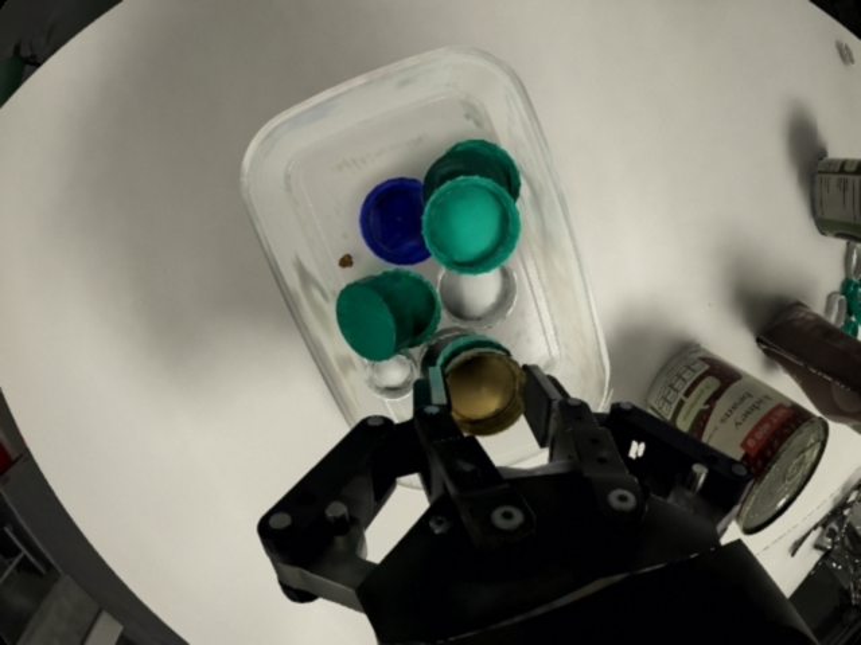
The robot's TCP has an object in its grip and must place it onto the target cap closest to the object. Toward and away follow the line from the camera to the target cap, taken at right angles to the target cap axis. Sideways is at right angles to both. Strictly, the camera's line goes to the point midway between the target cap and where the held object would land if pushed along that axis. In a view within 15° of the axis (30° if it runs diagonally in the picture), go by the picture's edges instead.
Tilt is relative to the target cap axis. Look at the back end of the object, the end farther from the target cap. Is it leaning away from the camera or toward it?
Toward it
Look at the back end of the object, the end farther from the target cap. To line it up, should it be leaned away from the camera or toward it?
Away
